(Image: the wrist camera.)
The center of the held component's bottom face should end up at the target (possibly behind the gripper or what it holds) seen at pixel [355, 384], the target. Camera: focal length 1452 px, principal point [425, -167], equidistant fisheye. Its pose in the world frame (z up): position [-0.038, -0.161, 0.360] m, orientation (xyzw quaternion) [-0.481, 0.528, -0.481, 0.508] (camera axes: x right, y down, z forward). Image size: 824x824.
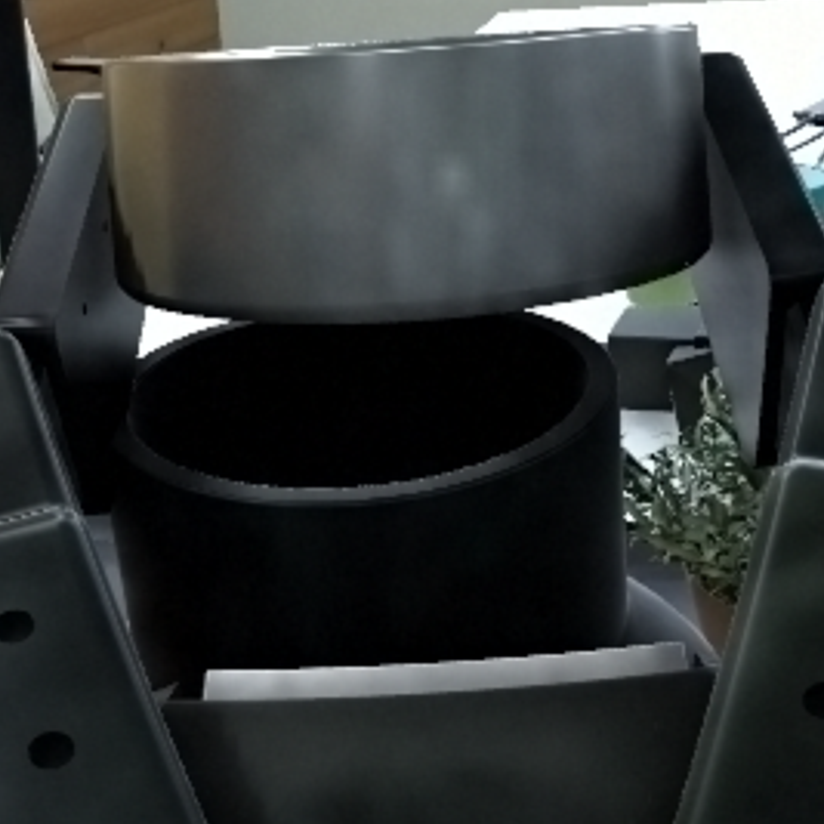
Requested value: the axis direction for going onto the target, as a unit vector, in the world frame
[0.00, 0.00, -1.00]

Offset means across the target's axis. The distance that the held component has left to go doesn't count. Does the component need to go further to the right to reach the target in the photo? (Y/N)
N

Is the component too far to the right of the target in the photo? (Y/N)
Y

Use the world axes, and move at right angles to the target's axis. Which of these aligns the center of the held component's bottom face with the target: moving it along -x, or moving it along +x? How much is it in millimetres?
-x, 6 mm

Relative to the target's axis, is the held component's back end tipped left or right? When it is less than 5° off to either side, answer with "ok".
ok

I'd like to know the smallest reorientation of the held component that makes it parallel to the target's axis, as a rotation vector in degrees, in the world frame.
[0, -10, 0]

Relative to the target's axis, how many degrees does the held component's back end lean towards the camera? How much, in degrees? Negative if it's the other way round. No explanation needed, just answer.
-10

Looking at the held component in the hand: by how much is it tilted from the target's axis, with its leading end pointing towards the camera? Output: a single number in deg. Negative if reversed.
10

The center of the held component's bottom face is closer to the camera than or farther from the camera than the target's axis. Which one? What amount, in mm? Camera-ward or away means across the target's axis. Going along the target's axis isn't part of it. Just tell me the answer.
Farther, 6 mm

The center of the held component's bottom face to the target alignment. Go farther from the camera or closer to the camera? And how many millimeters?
Closer, 6 mm

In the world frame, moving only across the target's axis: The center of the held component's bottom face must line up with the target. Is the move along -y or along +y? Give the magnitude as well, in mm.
+y, 6 mm

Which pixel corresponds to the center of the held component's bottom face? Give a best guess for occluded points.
[415, 272]

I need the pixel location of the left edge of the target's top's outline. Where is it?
[95, 398]

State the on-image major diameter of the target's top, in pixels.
524 px

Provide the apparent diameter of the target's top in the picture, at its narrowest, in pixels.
203 px

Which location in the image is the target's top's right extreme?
[616, 358]

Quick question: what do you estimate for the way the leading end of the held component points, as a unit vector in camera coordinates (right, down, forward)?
[0.07, 0.99, -0.15]

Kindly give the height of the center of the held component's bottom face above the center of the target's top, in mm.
9 mm

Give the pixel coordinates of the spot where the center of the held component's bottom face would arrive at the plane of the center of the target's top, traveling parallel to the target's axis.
[422, 356]
